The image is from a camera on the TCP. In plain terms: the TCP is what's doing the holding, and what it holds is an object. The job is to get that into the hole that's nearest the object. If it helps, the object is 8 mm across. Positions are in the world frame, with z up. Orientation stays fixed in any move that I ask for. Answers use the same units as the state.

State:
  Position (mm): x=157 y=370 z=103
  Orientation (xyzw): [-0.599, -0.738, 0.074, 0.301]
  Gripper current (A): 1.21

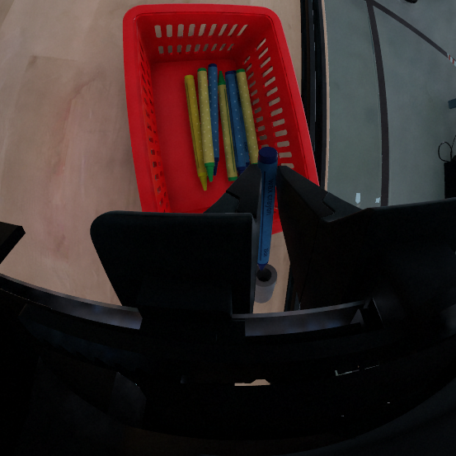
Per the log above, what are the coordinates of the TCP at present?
x=157 y=370 z=103

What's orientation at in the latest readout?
[-0.599, -0.738, 0.074, 0.301]
